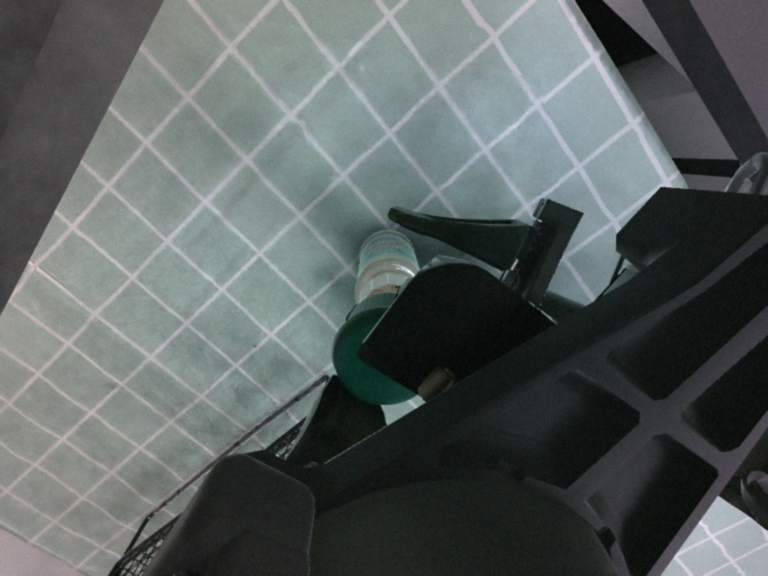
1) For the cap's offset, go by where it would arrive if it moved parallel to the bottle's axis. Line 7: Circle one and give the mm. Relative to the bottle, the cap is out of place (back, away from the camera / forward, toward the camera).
Forward, toward the camera, 2 mm

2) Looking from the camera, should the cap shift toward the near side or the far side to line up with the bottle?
Far side

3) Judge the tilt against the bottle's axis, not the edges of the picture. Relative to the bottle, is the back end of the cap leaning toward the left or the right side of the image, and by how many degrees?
Toward the left side, 4 degrees

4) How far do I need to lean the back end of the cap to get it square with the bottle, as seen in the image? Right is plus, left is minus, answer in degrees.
4°

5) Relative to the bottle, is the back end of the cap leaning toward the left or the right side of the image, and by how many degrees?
Toward the left side, 4 degrees

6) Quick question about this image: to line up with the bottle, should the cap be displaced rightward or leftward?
It should be displaced rightward.
